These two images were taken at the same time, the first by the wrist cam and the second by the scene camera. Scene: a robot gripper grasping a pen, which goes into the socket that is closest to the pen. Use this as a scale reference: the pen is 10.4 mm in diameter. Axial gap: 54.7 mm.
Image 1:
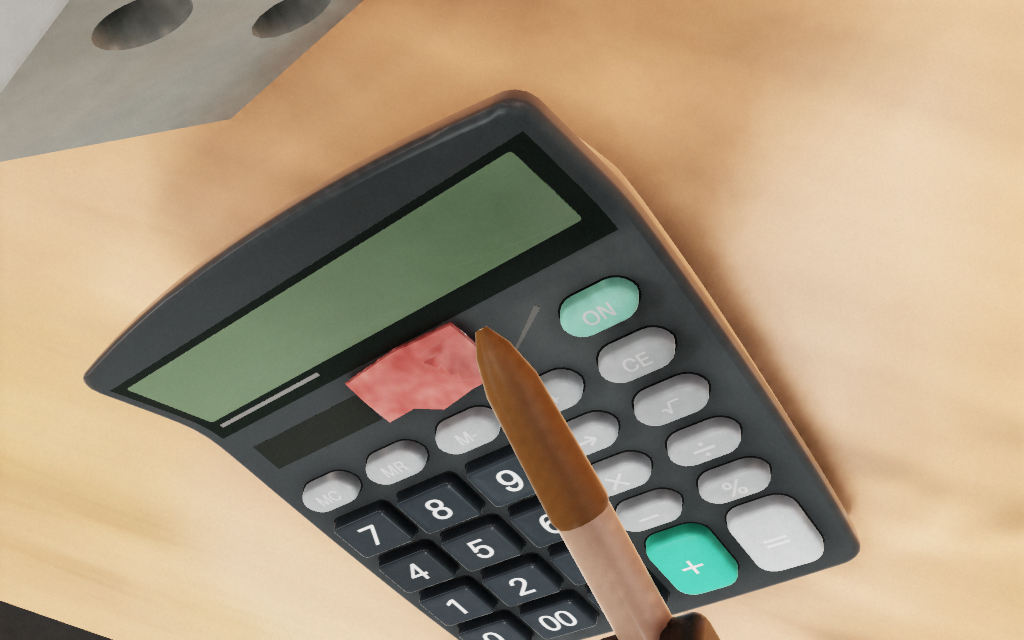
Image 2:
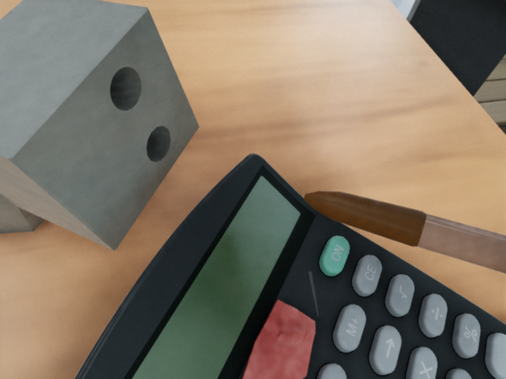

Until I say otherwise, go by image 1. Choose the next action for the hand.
Shift the pen 2.7 mm left and 3.7 mm to the near side. Then guide it straight in.

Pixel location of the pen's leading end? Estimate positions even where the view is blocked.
(480, 329)

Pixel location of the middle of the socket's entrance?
(292, 14)

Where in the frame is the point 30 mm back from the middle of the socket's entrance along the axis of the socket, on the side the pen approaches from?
(389, 195)

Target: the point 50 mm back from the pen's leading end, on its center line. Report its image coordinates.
(628, 597)

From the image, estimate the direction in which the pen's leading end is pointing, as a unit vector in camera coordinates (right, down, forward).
[-0.48, -0.88, -0.07]

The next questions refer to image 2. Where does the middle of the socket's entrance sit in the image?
(159, 144)

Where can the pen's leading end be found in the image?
(305, 196)

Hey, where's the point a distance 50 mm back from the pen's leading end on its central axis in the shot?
(485, 248)

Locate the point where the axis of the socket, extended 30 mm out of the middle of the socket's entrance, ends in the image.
(232, 166)

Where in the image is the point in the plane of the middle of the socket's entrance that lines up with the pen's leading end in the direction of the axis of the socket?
(163, 152)

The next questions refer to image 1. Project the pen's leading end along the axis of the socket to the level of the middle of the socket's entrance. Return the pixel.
(312, 14)
